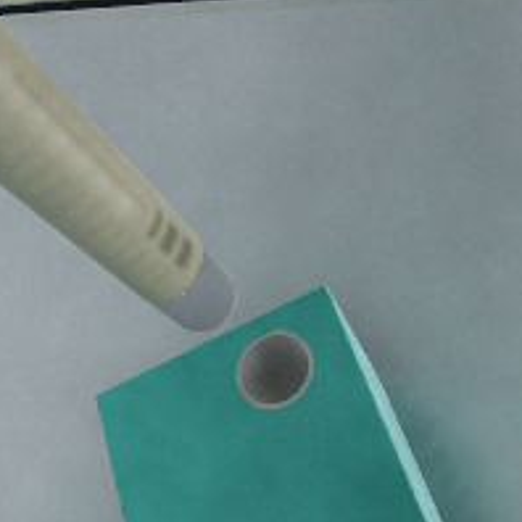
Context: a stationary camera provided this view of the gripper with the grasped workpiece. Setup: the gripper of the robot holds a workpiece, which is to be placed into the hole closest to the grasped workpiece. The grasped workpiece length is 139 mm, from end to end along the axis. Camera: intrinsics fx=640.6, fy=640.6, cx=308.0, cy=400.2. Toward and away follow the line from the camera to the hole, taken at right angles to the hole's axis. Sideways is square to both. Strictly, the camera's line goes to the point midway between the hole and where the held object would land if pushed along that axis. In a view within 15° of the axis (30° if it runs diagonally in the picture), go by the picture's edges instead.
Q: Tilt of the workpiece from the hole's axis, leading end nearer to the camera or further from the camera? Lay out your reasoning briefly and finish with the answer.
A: Leading end at [211, 306]
30 mm back along its center line: [51, 158]
If it were straight, that would be at [71, 162]
The difference has a component of 18.2 px further from the camera
At about 7.41 px/mm, that's 18.2 / 7.41 = 2.5 mm
Its upper end leans asin(2.5 / 30) = 5° that way, so its leading end points nearer to the camera
So: nearer
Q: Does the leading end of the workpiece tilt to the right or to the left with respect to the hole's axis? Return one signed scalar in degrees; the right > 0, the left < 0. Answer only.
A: 2
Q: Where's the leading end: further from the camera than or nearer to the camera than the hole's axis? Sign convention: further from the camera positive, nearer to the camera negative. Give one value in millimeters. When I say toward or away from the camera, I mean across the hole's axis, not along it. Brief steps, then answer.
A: Leading end at [211, 306], hole at [273, 369]
Gap along the axis ≈ 11.9 mm
Pushed straight in, it lands at [245, 341]
Its miss has a component of 39.4 px further from the camera
Scale that way ≈ 5.83 px/mm
Offset = 39.4 / 5.83 = 6.8 mm
So: 6.8
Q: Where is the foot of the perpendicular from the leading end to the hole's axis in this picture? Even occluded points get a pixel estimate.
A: [242, 336]
